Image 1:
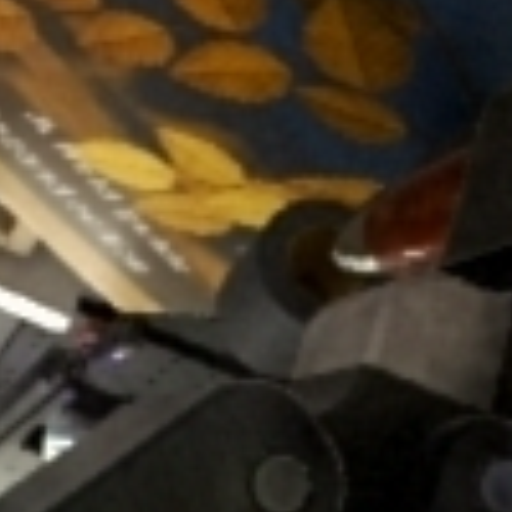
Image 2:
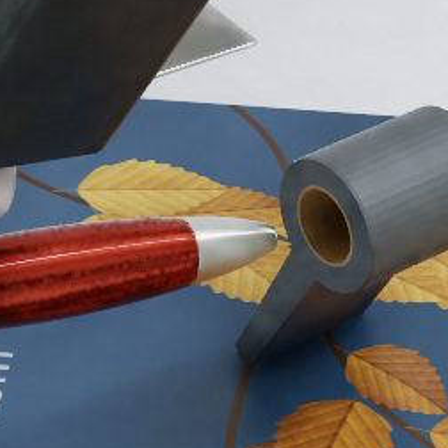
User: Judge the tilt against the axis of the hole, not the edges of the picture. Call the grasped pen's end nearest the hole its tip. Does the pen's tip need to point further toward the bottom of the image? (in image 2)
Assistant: No
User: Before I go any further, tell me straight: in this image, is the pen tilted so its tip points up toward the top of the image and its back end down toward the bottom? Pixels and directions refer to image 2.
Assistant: No
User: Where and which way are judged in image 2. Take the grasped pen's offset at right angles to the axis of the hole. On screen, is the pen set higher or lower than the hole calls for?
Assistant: higher
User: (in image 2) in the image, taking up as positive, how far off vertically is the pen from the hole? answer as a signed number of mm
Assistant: +1.7 mm
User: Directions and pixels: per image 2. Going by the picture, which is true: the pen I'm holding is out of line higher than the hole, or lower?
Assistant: higher
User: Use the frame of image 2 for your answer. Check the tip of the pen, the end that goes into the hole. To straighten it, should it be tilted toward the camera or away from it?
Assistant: Away from it
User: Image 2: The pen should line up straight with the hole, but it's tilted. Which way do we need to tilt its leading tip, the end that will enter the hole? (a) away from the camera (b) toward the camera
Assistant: a
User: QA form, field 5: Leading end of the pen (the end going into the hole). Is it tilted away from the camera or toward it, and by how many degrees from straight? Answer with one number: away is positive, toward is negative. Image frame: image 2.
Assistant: -2°
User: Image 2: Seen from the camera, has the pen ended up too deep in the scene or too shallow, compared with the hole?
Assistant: Too shallow
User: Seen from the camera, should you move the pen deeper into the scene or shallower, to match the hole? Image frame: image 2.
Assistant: Deeper
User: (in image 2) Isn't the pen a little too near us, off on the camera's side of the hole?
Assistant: Yes
